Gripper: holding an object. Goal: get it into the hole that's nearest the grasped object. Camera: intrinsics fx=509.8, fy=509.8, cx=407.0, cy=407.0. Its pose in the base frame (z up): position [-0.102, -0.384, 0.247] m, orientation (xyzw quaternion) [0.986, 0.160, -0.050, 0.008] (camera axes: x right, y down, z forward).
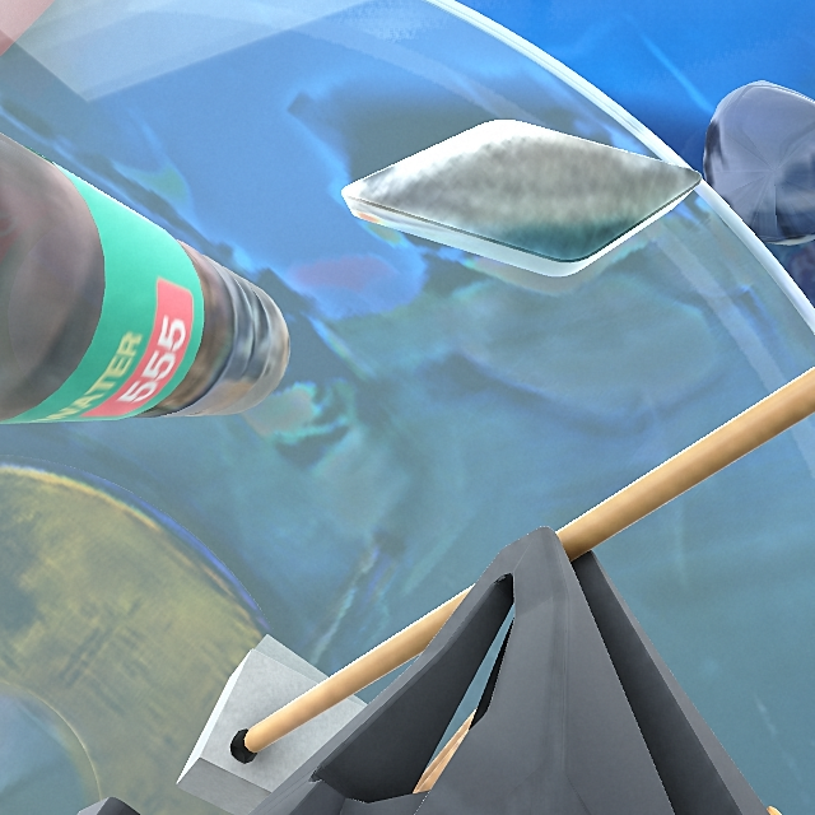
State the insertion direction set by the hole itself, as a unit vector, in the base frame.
[-0.31, -0.85, -0.43]

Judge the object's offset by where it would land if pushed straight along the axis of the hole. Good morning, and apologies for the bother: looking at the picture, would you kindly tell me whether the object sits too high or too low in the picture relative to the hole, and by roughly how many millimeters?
Too high, by 1 mm

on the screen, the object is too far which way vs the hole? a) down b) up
b

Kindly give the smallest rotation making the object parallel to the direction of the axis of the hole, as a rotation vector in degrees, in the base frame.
[1, -5, 8]

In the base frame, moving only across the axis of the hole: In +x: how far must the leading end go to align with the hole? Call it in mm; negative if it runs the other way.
-1

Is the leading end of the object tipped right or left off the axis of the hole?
Left

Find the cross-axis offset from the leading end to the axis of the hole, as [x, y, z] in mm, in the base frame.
[-1.2, -0.3, 1.4]

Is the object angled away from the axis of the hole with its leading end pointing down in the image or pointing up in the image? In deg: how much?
Up, 1°
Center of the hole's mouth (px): [245, 745]
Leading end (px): [253, 740]
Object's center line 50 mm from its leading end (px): [341, 685]
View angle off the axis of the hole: 26°
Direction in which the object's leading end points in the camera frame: [-0.65, 0.61, 0.45]
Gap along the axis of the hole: 3 mm
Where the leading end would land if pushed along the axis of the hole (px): [250, 743]
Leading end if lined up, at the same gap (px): [248, 742]
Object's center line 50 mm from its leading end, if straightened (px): [317, 672]
